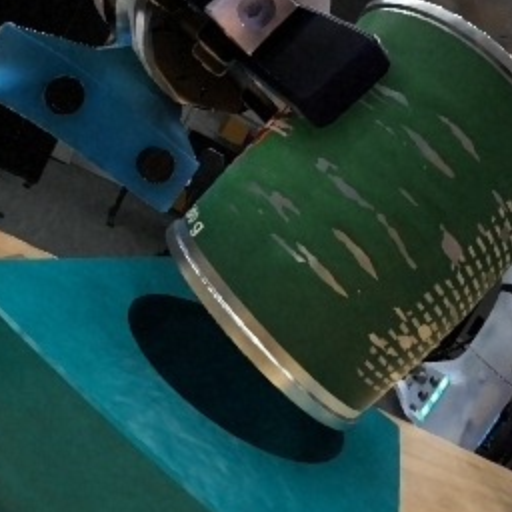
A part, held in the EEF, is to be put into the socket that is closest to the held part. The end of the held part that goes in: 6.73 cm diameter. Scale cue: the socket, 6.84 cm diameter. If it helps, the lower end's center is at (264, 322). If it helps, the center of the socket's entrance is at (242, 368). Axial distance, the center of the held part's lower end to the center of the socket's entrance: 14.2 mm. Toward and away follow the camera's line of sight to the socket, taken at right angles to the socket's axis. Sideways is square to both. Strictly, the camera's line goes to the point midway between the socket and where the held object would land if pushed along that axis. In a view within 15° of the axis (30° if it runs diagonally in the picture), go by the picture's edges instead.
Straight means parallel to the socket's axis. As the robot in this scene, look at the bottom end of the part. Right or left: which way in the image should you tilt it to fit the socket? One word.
right
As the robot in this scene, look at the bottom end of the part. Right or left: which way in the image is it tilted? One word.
left
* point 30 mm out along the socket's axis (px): (306, 273)
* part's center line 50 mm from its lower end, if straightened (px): (369, 146)
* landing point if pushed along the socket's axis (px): (234, 366)
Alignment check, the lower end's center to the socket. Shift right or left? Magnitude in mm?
right, 2.1 mm
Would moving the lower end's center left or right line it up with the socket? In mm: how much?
right, 2.1 mm
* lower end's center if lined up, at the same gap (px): (272, 324)
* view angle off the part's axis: 78°
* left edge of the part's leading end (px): (173, 227)
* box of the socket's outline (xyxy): [128, 294, 343, 462]
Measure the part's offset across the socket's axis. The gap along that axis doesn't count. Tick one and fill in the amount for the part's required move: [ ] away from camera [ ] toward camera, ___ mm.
Away from camera, 2.9 mm
